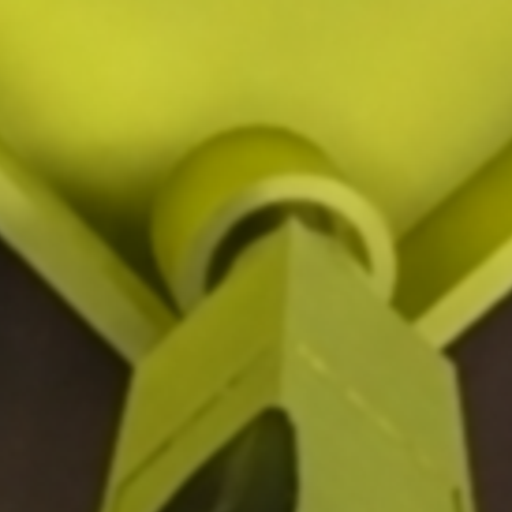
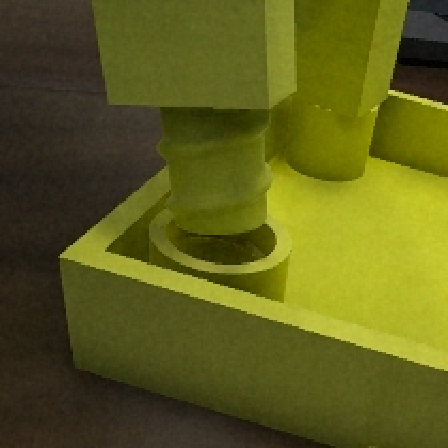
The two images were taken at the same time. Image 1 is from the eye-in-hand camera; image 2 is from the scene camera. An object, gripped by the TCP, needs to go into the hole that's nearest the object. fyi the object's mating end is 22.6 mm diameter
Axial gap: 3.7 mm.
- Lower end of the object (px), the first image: (296, 294)
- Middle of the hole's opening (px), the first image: (288, 280)
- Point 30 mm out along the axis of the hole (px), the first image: (341, 360)
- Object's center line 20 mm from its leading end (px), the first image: (293, 350)
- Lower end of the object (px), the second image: (221, 220)
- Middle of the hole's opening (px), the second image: (222, 234)
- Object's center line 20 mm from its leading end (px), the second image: (212, 124)
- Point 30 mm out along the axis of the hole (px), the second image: (230, 98)
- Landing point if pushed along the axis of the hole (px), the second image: (220, 235)
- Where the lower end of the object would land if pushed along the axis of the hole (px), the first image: (290, 285)
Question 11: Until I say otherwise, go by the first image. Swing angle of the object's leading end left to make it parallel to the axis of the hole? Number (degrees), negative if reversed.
15
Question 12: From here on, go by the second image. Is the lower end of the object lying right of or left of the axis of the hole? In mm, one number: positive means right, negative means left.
-1
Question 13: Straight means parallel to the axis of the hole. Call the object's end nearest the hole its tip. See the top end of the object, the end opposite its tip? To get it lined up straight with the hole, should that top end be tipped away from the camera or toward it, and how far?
Toward the camera, 12 degrees.
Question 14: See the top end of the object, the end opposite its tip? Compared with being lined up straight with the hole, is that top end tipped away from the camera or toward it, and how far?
Away from the camera, 12 degrees.
